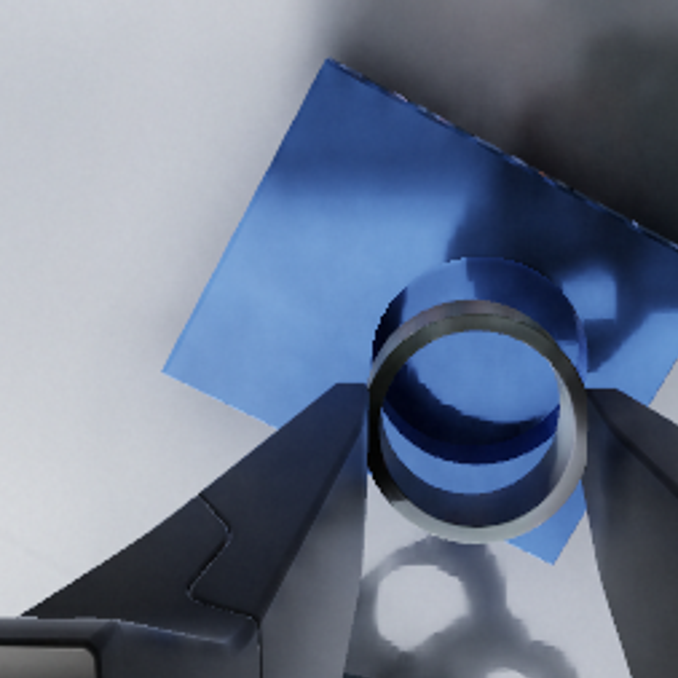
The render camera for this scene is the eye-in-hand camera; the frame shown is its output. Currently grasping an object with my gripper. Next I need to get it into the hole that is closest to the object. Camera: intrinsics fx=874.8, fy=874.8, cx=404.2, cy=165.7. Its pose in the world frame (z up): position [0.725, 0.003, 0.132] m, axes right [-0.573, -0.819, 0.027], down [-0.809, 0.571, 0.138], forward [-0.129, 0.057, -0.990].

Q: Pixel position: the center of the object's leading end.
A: (470, 404)
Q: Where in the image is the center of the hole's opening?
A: (479, 362)
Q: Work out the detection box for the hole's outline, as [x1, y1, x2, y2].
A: [370, 256, 587, 465]
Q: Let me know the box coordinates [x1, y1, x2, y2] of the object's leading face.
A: [365, 299, 576, 509]
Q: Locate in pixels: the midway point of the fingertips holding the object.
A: (457, 427)
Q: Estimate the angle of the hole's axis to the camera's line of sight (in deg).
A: 22
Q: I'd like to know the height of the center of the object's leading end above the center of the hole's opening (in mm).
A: 13.4
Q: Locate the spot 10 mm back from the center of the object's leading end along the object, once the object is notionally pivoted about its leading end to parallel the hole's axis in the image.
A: (479, 439)
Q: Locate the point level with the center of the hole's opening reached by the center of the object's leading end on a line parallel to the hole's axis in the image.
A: (461, 366)
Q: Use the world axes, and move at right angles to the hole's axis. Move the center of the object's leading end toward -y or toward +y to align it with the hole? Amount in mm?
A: 2.5 mm -y
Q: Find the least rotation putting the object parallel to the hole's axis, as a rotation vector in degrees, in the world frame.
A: [-3, -7, 0]
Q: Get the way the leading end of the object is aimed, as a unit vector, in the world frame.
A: [-0.12, 0.05, -0.99]
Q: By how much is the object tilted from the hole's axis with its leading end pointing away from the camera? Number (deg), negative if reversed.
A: 8
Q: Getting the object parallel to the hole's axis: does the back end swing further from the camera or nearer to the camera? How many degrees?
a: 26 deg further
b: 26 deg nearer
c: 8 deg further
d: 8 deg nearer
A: c
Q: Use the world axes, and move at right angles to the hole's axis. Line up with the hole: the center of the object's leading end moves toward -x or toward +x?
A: -x
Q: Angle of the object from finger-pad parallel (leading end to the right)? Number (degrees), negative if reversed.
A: 0
